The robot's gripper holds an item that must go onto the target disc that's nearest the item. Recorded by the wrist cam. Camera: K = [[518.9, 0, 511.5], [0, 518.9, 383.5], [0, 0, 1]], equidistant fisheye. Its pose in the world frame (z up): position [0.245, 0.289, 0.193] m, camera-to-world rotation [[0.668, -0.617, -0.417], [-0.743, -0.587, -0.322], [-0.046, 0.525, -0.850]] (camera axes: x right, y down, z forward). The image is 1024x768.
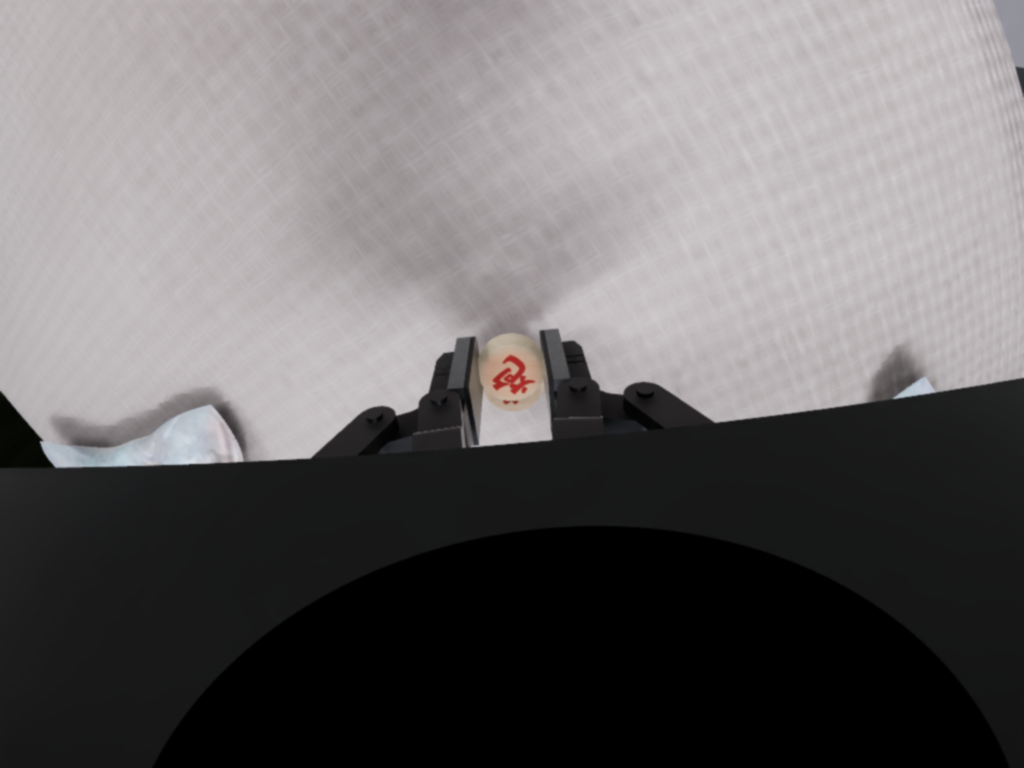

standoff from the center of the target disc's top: 3 mm
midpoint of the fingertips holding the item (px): (510, 365)
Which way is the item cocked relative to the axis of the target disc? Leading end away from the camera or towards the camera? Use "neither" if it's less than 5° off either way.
neither
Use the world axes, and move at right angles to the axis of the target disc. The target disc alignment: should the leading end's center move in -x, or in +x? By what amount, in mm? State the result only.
-x, 10 mm
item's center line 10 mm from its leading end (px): (511, 373)
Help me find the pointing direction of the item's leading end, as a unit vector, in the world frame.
[-0.04, 0.05, -1.00]
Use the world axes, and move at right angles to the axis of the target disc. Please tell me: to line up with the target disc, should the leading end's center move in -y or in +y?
-y
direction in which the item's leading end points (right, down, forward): [-0.02, -0.53, 0.85]
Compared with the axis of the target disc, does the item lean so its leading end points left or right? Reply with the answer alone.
left
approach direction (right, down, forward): [0.05, -0.52, 0.85]
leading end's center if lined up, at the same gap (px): (512, 392)
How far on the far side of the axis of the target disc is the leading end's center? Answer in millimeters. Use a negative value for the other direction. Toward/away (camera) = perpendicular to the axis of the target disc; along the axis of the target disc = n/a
-14
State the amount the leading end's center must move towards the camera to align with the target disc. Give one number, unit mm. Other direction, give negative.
-14
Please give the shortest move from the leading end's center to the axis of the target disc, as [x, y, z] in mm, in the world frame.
[-10.4, -9.9, 0.0]
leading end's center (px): (511, 360)
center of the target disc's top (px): (512, 388)
